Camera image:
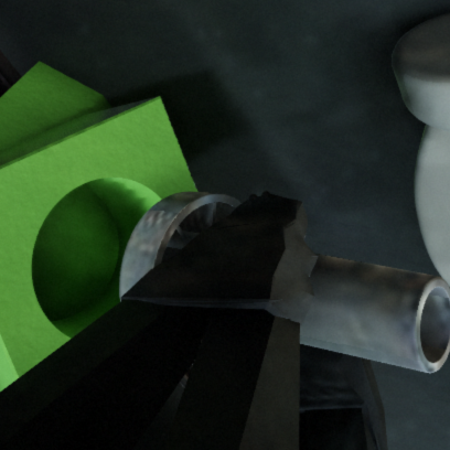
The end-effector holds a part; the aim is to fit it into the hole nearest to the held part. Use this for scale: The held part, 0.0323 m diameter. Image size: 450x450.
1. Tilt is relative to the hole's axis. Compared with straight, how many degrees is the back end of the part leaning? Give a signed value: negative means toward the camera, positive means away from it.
+15.1°

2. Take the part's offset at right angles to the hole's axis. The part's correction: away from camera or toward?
Toward the camera.

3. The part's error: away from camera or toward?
Away from the camera.

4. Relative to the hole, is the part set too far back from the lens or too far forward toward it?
Too far back from the lens, 8.1 mm.
